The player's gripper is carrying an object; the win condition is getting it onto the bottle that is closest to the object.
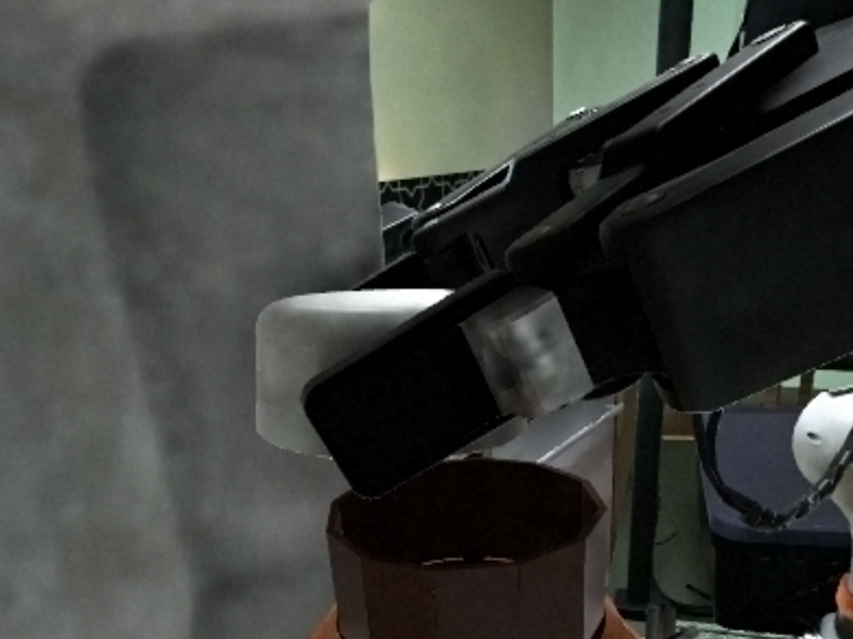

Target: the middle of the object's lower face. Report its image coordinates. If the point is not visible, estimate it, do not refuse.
[390, 422]

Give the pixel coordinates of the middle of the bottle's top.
[461, 503]

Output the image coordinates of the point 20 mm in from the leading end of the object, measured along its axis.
[390, 321]

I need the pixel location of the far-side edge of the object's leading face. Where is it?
[392, 393]

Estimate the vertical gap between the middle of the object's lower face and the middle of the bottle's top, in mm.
8 mm

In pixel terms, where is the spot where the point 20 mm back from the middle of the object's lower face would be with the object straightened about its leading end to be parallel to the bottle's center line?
[380, 322]

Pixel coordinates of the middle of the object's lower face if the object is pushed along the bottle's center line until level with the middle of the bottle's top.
[394, 458]

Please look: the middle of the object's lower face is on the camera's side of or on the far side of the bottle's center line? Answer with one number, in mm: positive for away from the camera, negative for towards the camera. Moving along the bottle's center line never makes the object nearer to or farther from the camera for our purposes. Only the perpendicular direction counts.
26

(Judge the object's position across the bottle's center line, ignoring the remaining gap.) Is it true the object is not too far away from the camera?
No

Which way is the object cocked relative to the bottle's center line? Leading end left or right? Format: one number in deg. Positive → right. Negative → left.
-5

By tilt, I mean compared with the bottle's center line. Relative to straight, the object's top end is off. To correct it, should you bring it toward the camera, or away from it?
toward

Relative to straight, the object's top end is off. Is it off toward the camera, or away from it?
away
